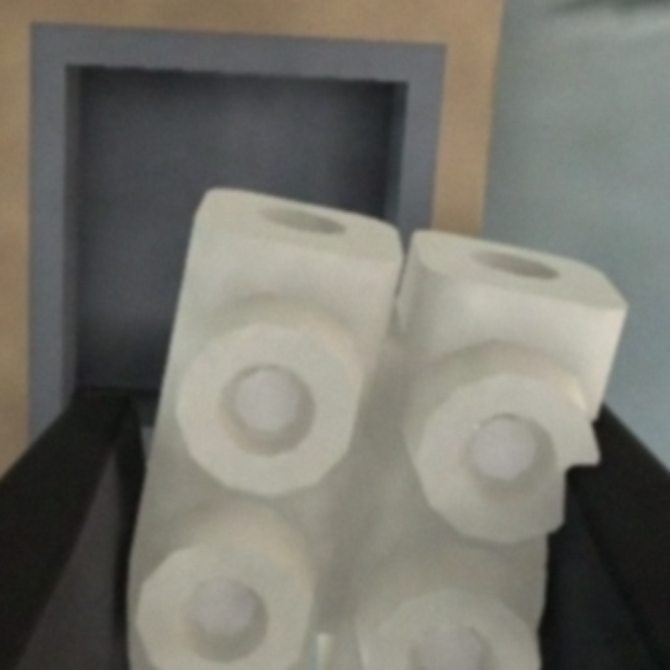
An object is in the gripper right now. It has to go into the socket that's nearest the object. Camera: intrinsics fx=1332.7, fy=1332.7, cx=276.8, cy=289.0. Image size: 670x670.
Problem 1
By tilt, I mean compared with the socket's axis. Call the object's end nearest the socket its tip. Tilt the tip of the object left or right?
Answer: Left

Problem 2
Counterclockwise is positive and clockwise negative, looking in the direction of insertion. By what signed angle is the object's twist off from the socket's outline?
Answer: -8°

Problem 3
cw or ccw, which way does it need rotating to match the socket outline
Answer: ccw

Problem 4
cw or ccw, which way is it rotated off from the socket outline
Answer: cw

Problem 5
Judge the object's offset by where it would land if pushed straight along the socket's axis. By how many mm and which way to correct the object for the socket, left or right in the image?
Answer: 7.1 mm left

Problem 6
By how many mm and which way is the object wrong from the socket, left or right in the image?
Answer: 7.1 mm right

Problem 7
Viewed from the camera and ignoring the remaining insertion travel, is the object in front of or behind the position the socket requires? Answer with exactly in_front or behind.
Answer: behind

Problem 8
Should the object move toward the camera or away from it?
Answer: toward

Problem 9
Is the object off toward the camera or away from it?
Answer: away
